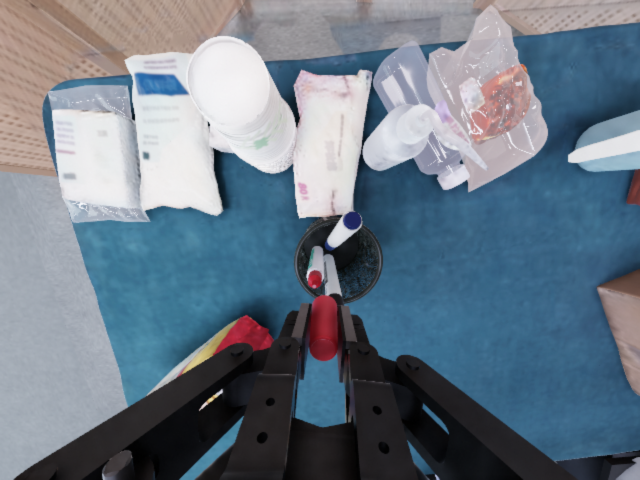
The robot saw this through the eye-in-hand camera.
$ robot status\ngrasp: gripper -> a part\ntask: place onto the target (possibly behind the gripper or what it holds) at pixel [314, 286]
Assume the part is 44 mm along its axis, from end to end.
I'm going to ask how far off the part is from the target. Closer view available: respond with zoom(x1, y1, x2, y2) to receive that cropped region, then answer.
zoom(270, 240, 370, 340)
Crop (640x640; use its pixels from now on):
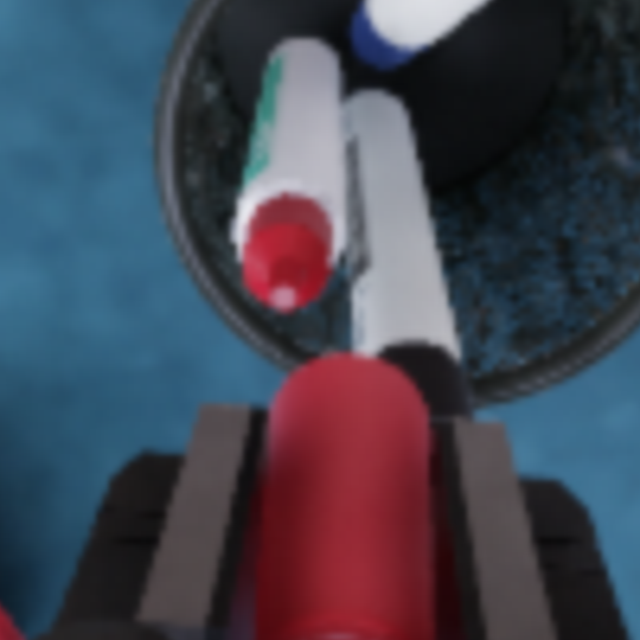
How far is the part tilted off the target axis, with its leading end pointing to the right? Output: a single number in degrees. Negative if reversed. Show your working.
Leading end at (349, 427)
30 mm back along its center line: (344, 594)
If it were straight, that would be at (366, 597)
The difference has a component of 21.3 px to the left
At about 11.46 px/mm, that's 21.3 / 11.46 = 1.9 mm
Its tail end leans asin(1.9 / 30) = 4° that way, so its leading end points to the right
Final answer: 4
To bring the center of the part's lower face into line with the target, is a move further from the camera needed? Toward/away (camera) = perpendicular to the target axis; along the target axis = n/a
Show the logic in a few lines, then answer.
Leading end at (349, 427), target at (284, 297)
Gap along the axis ≈ 28.9 mm
Pushed straight on, it lands at (338, 317)
Its miss has a component of 23.0 px further from the camera
Scale that way ≈ 7.23 px/mm
Offset = 23.0 / 7.23 = 3.2 mm
Final answer: no
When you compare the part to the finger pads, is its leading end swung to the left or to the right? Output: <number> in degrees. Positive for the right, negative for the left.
0
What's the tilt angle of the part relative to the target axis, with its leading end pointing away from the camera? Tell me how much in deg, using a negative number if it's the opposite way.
1
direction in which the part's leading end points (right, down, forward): [0.03, -0.17, 0.98]
